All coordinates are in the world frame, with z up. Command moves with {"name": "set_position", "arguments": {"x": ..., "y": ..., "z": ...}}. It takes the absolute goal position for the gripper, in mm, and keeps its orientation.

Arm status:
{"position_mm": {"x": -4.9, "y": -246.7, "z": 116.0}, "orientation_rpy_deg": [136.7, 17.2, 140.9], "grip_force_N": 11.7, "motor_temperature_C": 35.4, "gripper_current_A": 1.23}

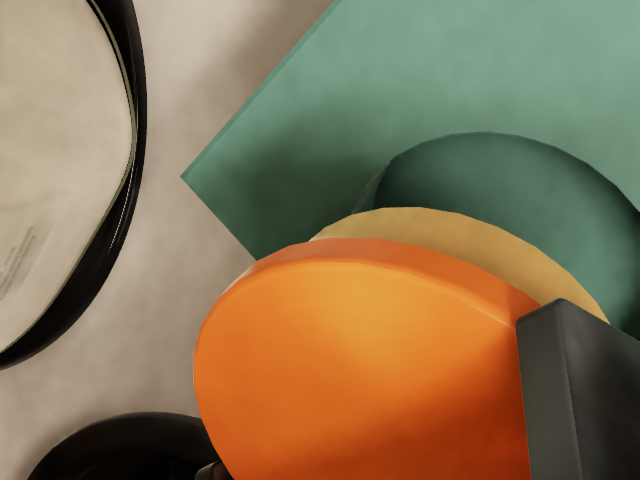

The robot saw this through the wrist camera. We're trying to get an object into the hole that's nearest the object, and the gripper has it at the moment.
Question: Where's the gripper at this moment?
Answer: {"x": -4.9, "y": -246.7, "z": 116.0}
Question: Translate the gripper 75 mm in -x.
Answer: {"name": "set_position", "arguments": {"x": -79.9, "y": -246.7, "z": 116.0}}
